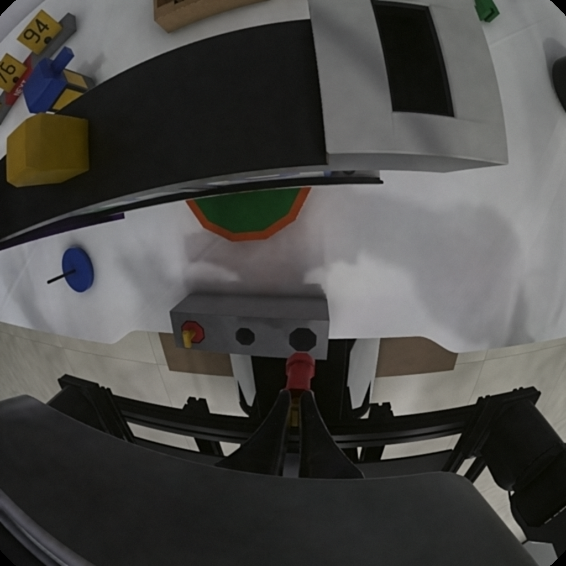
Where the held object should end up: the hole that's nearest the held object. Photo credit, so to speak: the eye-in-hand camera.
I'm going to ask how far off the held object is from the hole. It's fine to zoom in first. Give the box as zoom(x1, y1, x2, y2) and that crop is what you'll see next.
zoom(230, 300, 370, 440)
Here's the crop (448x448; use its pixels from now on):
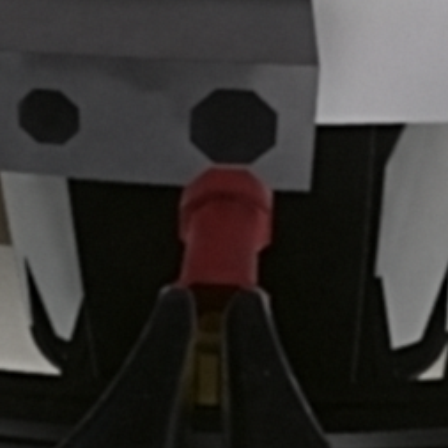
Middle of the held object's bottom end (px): (227,202)
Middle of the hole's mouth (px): (233,127)
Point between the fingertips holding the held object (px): (212,328)
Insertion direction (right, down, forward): [0.11, -0.32, 0.94]
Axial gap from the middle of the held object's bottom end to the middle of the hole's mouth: 26.3 mm
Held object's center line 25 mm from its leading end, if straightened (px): (220,275)
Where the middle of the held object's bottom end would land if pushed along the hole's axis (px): (232,140)
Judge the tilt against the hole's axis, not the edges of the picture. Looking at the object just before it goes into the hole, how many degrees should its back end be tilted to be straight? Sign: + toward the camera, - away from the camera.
-2°
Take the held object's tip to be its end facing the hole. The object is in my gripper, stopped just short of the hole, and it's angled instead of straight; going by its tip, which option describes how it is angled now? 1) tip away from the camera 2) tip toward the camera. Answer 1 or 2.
1
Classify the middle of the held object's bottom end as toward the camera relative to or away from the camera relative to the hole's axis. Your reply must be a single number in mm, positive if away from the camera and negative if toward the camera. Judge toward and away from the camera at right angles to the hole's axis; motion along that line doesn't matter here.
+3.5
